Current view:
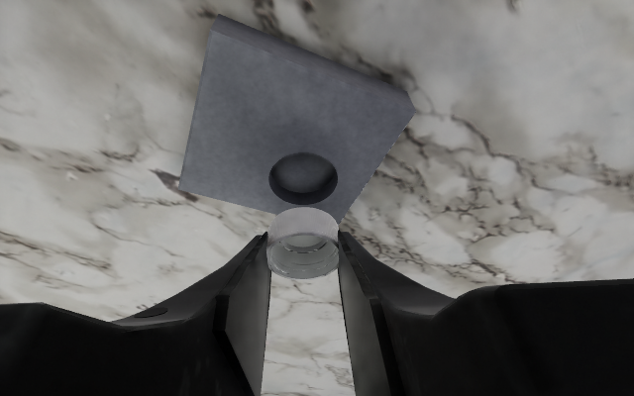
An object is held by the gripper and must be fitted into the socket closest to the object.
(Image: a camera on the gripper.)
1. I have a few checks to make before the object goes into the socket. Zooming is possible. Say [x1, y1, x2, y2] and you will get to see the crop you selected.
[200, 70, 400, 270]
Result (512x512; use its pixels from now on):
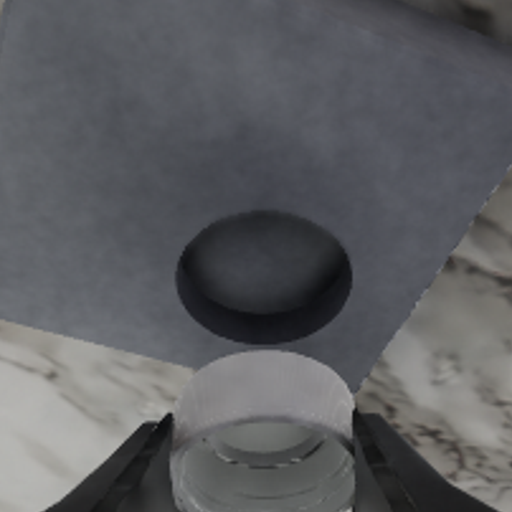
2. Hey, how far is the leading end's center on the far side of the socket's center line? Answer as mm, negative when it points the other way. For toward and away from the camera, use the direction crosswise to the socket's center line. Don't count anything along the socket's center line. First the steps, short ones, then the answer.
Leading end at [264, 409], socket at [264, 282]
Gap along the axis ≈ 24.5 mm
Pushed straight in, it lands at [263, 310]
Its miss has a component of 27.5 px away from the camera
Scale that way ≈ 4.07 px/mm
Offset = 27.5 / 4.07 = 6.8 mm
So: 6.8
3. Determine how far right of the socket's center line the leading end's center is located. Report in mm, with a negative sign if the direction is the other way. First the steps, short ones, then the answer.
Leading end at [264, 409], socket at [264, 282]
Gap along the axis ≈ 24.5 mm
Pushed straight in, it lands at [263, 310]
Its miss has a component of 1.7 px left
Scale that way ≈ 5.45 px/mm
Offset = 1.7 / 5.45 = 0.3 mm
So: -0.3
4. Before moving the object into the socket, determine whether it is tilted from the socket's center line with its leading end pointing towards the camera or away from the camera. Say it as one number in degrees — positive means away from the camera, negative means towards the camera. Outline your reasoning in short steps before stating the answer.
Leading end at [264, 409]
10 mm back along its center line: [265, 457]
If it were straight, that would be at [265, 457]
The difference has a component of 0.3 px towards the camera
At about 3.93 px/mm, that's 0.3 / 3.93 = 0.1 mm
Its tail end leans asin(0.1 / 10) = 1° that way, so its leading end points away from the camera
So: 1
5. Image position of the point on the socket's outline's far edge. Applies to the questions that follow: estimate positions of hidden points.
[265, 345]
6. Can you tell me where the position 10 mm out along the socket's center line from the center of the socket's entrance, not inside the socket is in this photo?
[264, 320]
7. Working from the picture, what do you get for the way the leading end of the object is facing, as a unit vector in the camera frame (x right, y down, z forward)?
[-0.05, -0.68, 0.73]
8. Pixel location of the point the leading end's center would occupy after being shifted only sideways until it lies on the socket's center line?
[265, 381]
